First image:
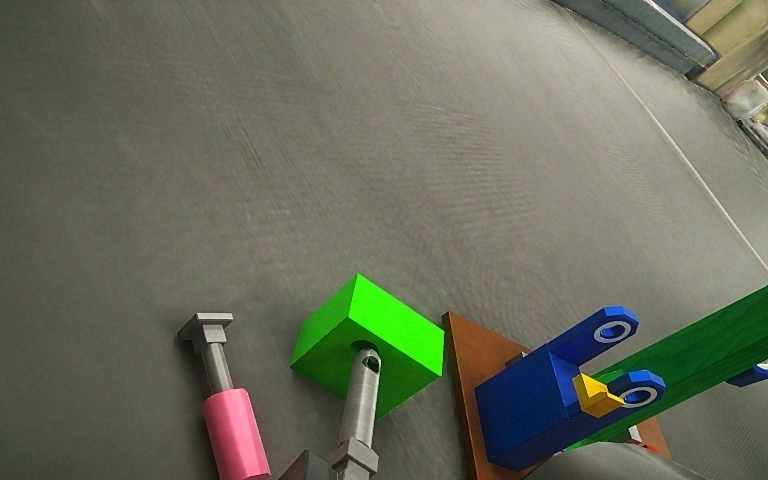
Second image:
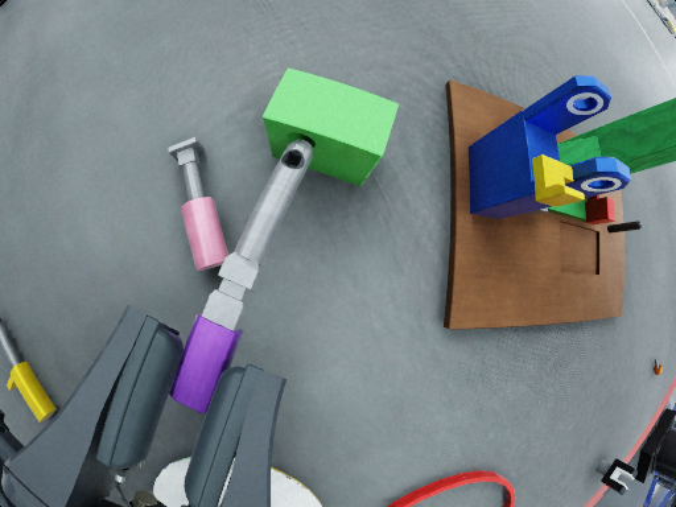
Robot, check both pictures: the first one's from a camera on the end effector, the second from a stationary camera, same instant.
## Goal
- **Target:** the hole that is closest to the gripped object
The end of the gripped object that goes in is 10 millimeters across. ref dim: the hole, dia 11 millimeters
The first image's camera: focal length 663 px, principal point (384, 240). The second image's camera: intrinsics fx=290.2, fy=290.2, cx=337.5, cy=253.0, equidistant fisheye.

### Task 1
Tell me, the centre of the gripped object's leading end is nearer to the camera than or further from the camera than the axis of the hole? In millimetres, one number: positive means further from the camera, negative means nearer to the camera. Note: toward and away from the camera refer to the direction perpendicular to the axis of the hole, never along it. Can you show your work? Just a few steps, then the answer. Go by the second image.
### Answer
The second image: leading end at (303, 144), hole at (301, 140)
The first image: leading end at (367, 355), hole at (363, 350)
Let g be the gap along the axis, d the offset away from the second image's camera, and s the offset to the right in the second image
s ≈ 1.4 mm
In the second image it looks 1.2 mm out along the axis: 0.92 g + 0.4 d = 1.2
In the first image it looks 1.8 mm across the axis (right is positive): -0.63 d + 0.78 s = 1.8
Solving: g = 1.8 mm, d = -1.1 mm
Answer: -1.1
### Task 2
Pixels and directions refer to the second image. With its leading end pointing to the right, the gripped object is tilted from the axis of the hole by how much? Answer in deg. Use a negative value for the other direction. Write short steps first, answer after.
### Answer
Leading end at (303, 144)
50 mm back along its center line: (241, 272)
If it were straight, that would be at (255, 277)
The difference has a component of 13.8 px to the left
At about 3.05 px/mm, that's 13.8 / 3.05 = 4.5 mm
Its rear end leans asin(4.5 / 50) = 5° that way, so its leading end points to the right
Answer: 5
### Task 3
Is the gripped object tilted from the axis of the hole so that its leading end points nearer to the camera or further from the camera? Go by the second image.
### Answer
Further
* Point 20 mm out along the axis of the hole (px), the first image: (355, 394)
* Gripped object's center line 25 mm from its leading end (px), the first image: (360, 403)
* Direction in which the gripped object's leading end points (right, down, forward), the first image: [0.07, -0.48, 0.88]
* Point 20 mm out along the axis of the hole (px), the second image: (281, 189)
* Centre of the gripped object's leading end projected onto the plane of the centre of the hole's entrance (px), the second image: (305, 140)
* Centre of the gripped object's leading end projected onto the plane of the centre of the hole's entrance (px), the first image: (368, 351)
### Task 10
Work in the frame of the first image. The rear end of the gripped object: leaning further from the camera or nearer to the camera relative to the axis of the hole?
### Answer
Nearer
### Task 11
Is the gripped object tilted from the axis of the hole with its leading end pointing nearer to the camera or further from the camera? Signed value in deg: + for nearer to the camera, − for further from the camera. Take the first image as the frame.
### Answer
-9
